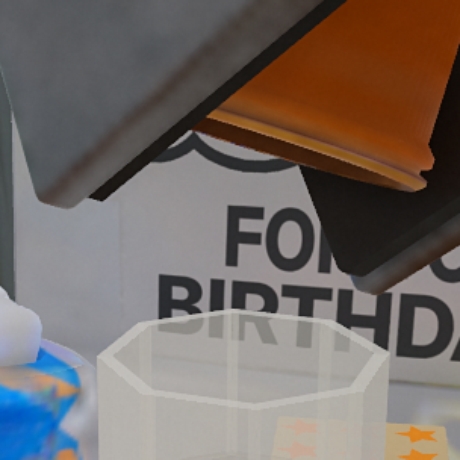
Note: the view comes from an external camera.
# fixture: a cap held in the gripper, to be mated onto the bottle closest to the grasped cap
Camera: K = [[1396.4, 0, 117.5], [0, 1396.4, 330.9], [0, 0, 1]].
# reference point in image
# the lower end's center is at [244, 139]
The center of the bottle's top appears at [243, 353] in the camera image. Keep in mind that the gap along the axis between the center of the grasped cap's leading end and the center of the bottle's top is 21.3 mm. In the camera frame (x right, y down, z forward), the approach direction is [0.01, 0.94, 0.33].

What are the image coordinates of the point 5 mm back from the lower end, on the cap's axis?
[261, 86]

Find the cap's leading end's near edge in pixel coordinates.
[259, 132]

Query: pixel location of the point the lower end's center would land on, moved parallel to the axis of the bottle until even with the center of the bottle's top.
[239, 356]

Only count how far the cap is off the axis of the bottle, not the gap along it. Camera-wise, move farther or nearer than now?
Farther

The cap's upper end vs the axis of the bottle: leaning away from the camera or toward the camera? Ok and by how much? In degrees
15° away

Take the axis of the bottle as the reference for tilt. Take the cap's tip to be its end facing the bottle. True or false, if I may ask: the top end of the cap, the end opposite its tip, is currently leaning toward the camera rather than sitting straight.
False

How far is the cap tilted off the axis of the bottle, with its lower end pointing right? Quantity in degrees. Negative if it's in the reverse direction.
-16

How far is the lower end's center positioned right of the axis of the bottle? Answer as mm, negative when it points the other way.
-0.4

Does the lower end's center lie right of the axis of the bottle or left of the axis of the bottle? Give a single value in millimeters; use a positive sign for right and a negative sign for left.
-0.4
